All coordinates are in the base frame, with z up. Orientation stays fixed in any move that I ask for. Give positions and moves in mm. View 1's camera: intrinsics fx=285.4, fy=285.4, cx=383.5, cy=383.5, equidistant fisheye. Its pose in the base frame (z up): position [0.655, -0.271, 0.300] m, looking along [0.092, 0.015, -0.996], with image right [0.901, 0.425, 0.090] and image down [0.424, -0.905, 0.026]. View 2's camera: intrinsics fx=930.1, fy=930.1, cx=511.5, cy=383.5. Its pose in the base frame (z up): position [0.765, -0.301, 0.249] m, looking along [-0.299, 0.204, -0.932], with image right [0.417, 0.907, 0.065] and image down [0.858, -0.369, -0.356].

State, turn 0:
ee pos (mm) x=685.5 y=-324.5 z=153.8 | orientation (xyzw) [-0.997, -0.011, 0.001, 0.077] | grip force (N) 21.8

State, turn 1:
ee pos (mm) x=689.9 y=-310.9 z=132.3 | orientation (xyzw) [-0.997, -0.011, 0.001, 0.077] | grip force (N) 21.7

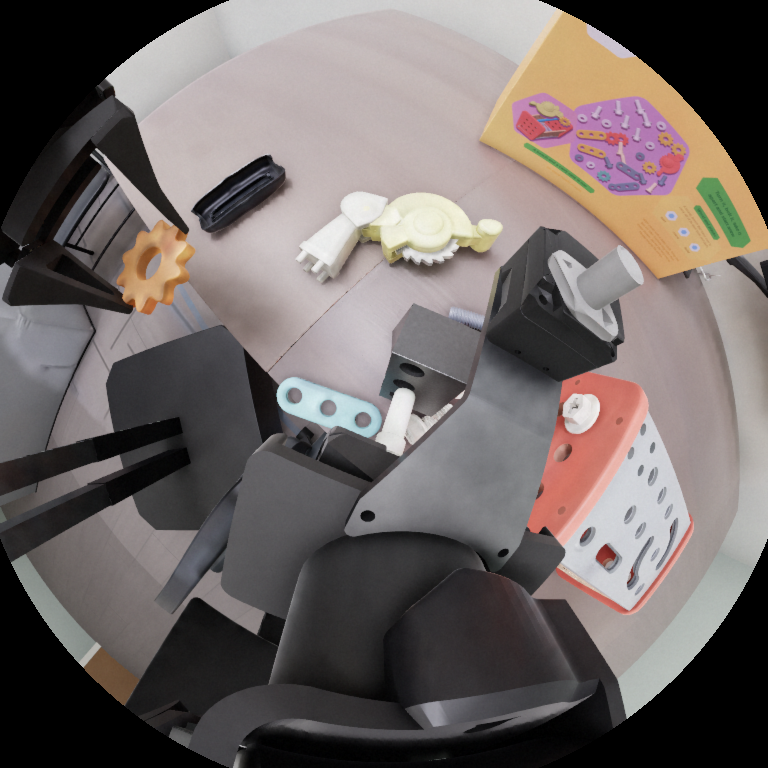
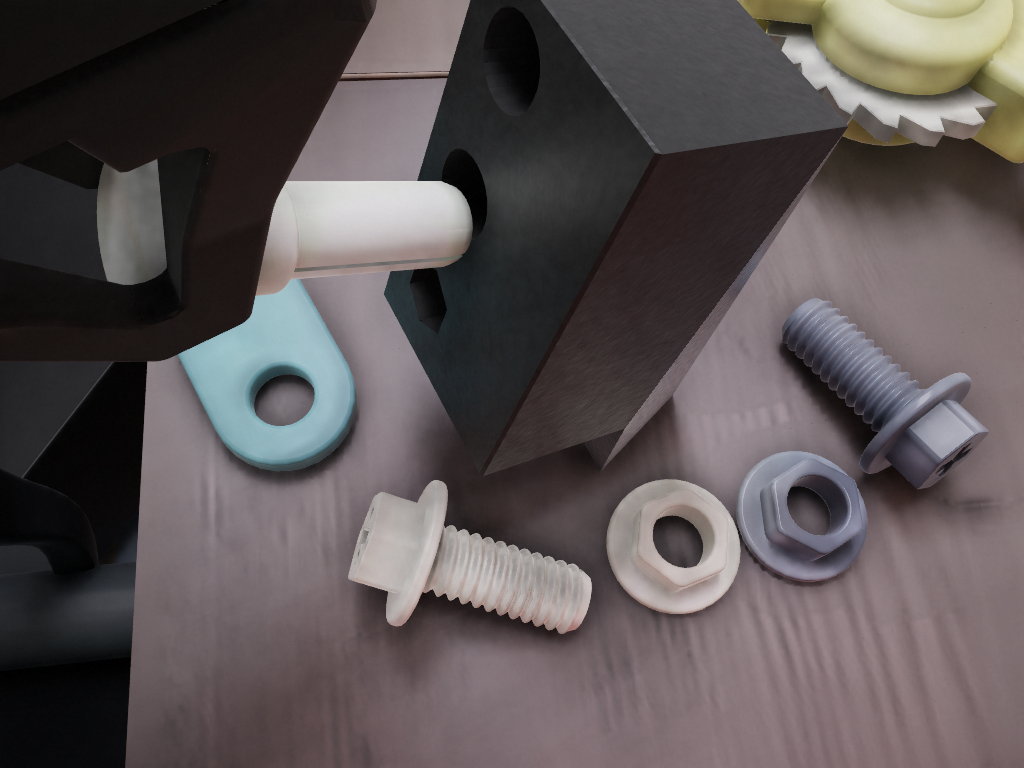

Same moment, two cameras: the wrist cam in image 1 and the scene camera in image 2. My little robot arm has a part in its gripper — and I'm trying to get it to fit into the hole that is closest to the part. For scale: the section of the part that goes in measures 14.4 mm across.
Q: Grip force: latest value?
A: 21.7 N

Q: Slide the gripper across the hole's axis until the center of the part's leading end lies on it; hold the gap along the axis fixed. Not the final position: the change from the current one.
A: x=-3.6 y=0.9 z=2.5

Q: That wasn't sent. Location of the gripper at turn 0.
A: x=685.5 y=-324.5 z=153.8
